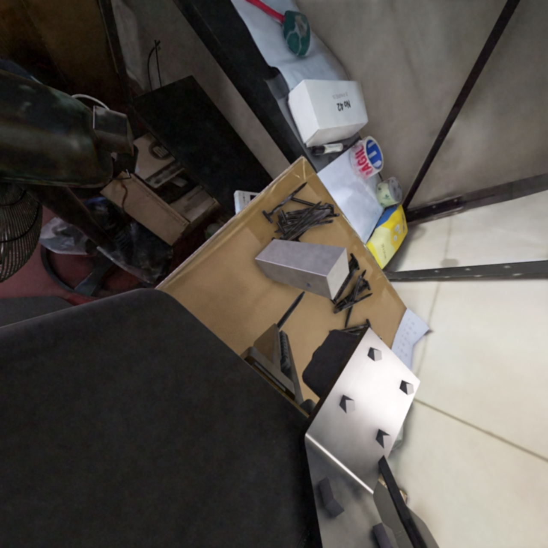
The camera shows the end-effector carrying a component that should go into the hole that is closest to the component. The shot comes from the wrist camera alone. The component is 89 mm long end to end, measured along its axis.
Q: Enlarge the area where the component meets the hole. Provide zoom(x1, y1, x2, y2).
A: zoom(260, 250, 360, 350)
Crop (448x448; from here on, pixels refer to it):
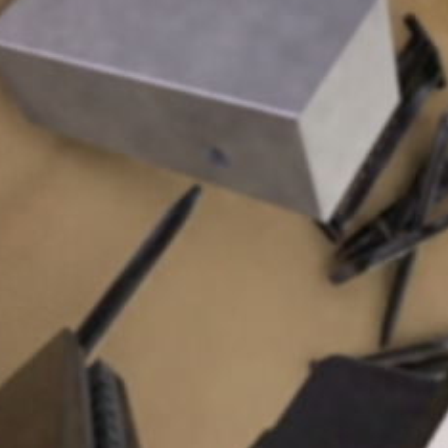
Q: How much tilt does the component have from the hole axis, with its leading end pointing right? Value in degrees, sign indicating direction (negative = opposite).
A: 1
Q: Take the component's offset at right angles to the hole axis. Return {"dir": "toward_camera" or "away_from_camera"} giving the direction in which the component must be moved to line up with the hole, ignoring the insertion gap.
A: {"dir": "toward_camera"}
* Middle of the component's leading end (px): (199, 186)
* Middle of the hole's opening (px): (215, 156)
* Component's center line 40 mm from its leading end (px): (89, 333)
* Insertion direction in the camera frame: [0.59, -0.69, 0.41]
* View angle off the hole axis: 61 degrees
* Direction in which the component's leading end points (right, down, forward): [0.61, -0.67, 0.43]
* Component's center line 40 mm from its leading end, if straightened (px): (92, 337)
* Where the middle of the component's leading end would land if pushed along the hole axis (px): (213, 166)
